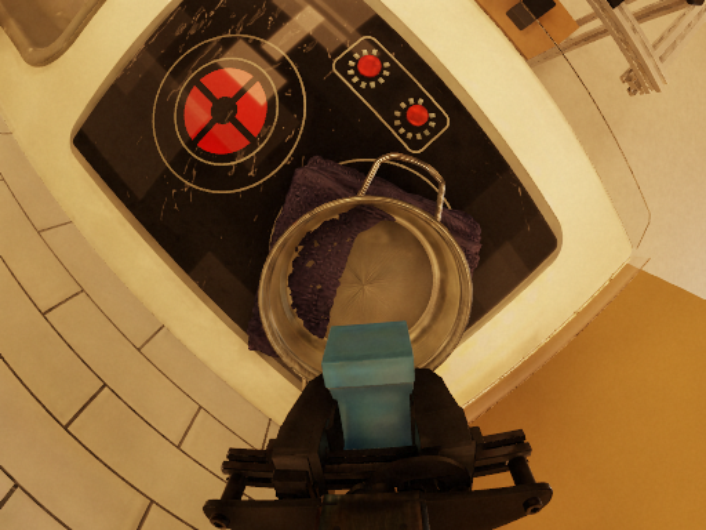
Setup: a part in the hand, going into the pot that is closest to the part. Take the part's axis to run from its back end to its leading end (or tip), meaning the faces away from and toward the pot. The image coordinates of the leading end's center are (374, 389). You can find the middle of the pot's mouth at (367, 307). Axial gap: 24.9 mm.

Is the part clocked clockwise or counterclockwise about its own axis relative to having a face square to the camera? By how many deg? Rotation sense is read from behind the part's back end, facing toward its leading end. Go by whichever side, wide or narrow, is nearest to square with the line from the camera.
counterclockwise, 4 degrees
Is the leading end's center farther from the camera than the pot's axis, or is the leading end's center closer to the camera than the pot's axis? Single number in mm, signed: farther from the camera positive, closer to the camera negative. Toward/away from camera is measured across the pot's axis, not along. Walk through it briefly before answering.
Leading end at (374, 389), pot at (367, 307)
Gap along the axis ≈ 24.9 mm
Pushed straight in, it lands at (370, 358)
Its miss has a component of 51.1 px farther from the camera
Scale that way ≈ 1.92 px/mm
Offset = 51.1 / 1.92 = 26.6 mm
So: 26.6
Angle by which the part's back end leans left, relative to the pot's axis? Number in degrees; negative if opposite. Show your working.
Leading end at (374, 389)
20 mm back along its center line: (374, 420)
If it were straight, that would be at (379, 420)
The difference has a component of 4.2 px left
At about 2.73 px/mm, that's 4.2 / 2.73 = 1.5 mm
Its back end leans asin(1.5 / 20) = 4° that way, so its leading end points right
So: 4
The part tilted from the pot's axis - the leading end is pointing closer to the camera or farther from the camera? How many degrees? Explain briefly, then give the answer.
If it were straight, the part would be seen about 37° from end-on
It's seen about 36° from end-on
Its back end leans 37 - 36 = 1° closer to the camera, so its leading end points farther from the camera
So: farther, 1 degree
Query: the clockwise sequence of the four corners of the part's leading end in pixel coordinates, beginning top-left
(330, 325), (406, 319), (411, 439), (348, 443)
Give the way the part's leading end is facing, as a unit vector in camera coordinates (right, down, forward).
[0.05, -0.27, 0.96]
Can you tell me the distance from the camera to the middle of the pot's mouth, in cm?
15.7 cm
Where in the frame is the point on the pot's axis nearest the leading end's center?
(371, 333)
